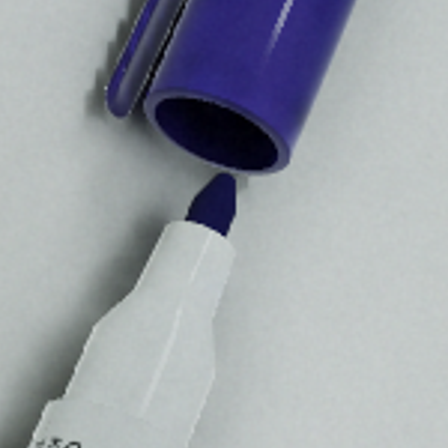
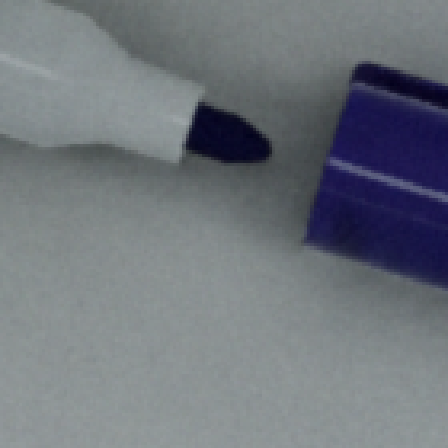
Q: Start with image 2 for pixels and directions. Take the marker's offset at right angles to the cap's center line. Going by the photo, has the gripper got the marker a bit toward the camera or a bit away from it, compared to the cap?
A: A bit toward the camera, 4.6 mm.
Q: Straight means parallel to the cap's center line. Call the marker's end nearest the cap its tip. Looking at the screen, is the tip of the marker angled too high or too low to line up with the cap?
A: Too low
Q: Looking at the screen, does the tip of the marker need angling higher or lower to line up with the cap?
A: Higher
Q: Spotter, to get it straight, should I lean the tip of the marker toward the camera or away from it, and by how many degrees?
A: Toward the camera, 5°
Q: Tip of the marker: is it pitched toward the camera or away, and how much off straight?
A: Away, 5°
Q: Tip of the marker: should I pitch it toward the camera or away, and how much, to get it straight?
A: Toward, 5°
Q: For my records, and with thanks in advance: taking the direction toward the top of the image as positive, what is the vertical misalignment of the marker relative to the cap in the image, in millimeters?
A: -0.6 mm
